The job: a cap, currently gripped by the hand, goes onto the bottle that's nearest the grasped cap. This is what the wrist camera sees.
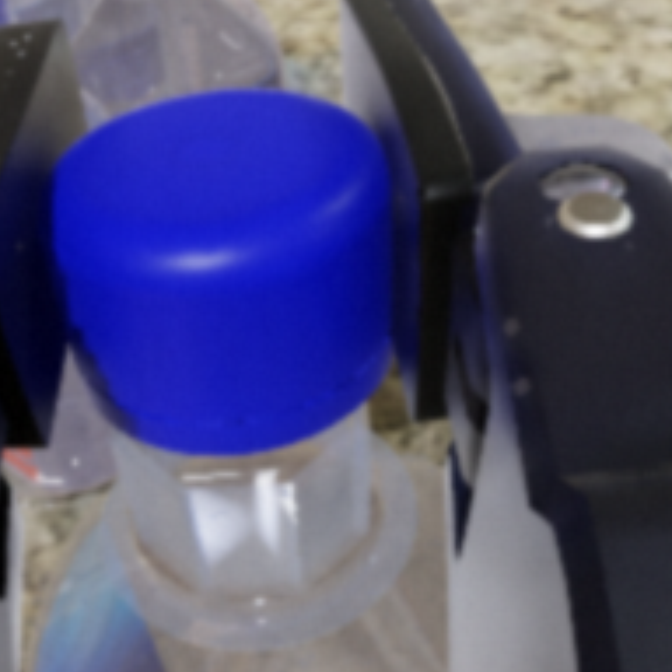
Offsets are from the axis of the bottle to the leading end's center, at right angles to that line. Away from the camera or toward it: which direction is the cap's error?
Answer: Away from the camera.
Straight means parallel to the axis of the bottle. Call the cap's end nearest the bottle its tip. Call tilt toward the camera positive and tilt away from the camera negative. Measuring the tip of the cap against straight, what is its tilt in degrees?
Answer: +3.2°
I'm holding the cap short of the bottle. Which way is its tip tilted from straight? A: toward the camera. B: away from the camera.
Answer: A
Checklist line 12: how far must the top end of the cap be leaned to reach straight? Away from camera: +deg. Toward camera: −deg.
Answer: -3.2°
